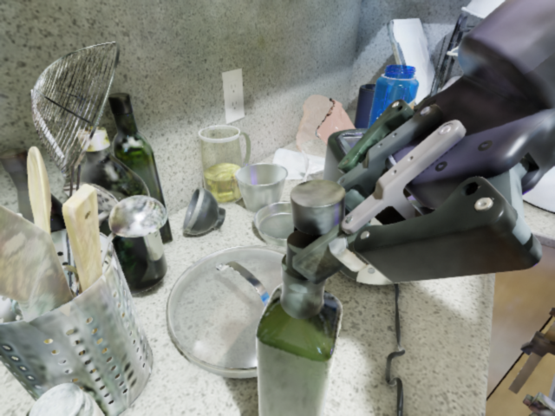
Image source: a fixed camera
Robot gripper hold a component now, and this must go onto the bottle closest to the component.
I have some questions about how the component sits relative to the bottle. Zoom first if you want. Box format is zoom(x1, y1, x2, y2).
zoom(270, 160, 370, 260)
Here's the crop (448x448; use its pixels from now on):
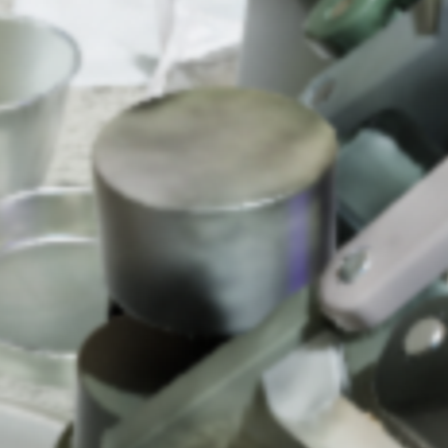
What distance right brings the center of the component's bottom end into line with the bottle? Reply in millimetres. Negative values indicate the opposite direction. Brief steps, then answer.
Bottom at (216, 269), bottle at (166, 363)
Gap along the axis ≈ 15.2 mm
Pushed straight on, it lands at (207, 360)
Its miss has a component of 40.8 px right
Scale that way ≈ 7.38 px/mm
Offset = 40.8 / 7.38 = 5.5 mm
So: -5.5
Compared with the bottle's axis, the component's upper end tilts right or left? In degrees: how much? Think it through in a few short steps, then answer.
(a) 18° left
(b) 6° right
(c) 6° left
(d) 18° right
Bottom at (216, 269)
10 mm back along its center line: (214, 204)
If it were straight, that would be at (223, 204)
The difference has a component of 9.1 px left
At about 7.97 px/mm, that's 9.1 / 7.97 = 1.1 mm
Its upper end leans asin(1.1 / 10) = 6° that way, so its bottom points right
So: c
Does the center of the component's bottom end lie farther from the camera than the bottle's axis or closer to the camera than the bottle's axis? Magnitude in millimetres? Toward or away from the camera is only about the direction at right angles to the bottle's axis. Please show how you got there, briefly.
Bottom at (216, 269), bottle at (166, 363)
Gap along the axis ≈ 15.2 mm
Pushed straight on, it lands at (207, 360)
Its miss has a component of 7.2 px farther from the camera
Scale that way ≈ 4.7 px/mm
Offset = 7.2 / 4.7 = 1.5 mm
So: Farther, 1.5 mm
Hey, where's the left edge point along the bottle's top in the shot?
(75, 354)
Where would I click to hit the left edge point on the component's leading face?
(103, 269)
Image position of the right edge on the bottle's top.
(258, 373)
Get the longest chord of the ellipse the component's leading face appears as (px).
231 px
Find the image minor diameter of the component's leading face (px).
133 px
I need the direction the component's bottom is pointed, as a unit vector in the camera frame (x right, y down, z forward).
[0.10, 0.84, 0.53]
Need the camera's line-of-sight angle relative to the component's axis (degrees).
55°
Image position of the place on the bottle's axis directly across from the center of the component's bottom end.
(173, 272)
